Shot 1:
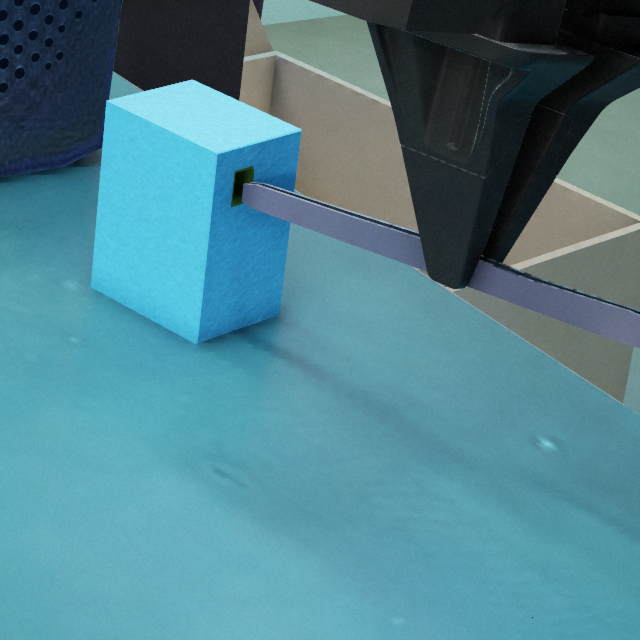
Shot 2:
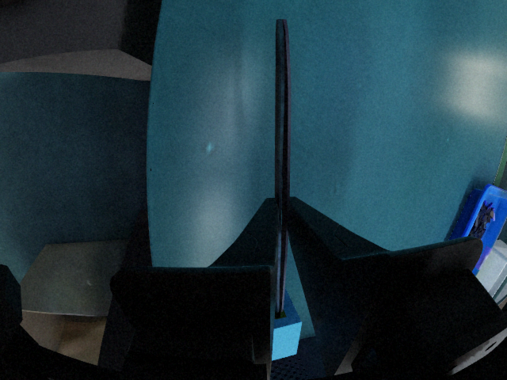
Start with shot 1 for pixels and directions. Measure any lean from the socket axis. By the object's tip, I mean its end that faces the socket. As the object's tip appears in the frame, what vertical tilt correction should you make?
Tip tilted up
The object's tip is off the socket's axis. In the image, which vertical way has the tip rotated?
Down
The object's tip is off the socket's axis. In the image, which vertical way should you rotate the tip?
Up
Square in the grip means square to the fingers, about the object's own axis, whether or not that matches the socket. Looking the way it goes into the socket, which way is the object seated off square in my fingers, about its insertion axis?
Counterclockwise
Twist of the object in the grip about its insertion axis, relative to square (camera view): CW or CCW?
CCW
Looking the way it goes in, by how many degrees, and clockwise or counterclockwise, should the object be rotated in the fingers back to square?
It should be rotated 8° clockwise back to square.
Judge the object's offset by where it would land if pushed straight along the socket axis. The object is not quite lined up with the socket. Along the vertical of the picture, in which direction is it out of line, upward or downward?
Downward
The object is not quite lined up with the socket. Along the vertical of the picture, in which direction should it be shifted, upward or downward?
Upward
